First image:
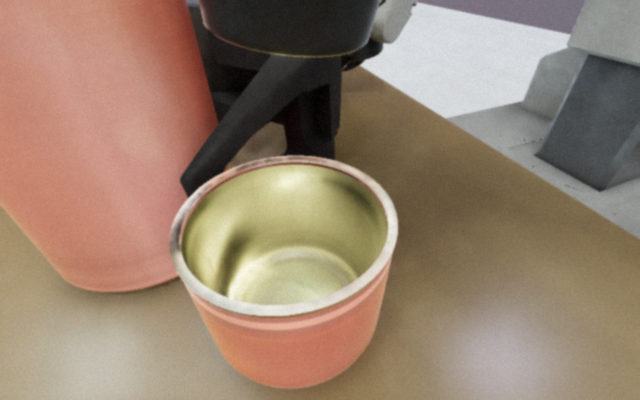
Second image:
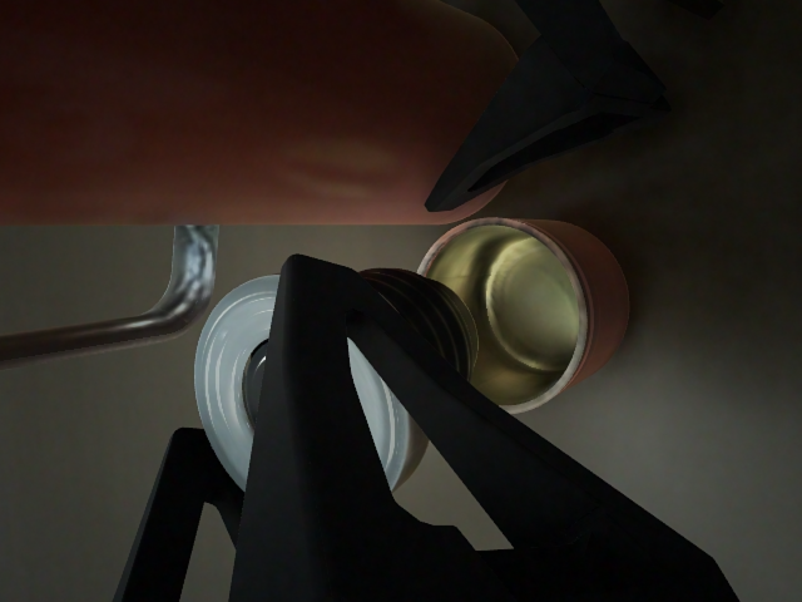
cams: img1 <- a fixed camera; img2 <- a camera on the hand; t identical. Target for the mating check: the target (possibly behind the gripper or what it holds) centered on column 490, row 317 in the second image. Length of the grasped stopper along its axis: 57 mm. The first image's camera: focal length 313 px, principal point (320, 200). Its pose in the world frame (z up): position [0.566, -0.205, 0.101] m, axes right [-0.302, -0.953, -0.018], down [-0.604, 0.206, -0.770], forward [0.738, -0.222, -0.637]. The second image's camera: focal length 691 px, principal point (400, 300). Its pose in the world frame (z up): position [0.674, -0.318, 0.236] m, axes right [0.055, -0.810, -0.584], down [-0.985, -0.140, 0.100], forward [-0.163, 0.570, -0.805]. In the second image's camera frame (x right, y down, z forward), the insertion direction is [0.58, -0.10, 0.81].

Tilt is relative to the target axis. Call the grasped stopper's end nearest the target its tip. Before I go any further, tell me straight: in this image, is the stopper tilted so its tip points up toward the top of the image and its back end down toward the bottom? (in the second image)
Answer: Yes
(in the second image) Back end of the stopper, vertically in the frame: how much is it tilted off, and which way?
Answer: 7°, down
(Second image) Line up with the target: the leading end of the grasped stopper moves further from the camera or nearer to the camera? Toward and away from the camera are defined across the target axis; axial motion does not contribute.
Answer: further
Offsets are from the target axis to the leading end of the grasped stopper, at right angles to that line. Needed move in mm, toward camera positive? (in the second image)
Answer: -5.2 mm
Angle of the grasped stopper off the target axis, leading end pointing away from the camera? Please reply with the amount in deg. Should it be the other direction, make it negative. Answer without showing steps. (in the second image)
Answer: 4
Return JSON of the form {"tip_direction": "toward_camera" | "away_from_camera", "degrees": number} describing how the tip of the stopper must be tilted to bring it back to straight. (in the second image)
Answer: {"tip_direction": "toward_camera", "degrees": 4}
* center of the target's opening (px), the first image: (285, 213)
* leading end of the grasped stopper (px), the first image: (288, 30)
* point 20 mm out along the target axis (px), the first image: (278, 153)
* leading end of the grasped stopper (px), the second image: (423, 336)
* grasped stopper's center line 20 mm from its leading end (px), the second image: (384, 356)
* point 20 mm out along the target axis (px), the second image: (458, 325)
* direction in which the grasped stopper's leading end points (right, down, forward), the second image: [0.49, -0.20, 0.85]
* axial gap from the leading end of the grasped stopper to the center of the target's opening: 46.8 mm
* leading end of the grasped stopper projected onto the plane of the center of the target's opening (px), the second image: (505, 315)
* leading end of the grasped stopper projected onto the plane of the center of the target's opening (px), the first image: (301, 206)
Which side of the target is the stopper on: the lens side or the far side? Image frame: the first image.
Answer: the far side
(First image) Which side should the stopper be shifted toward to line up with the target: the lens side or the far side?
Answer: the lens side
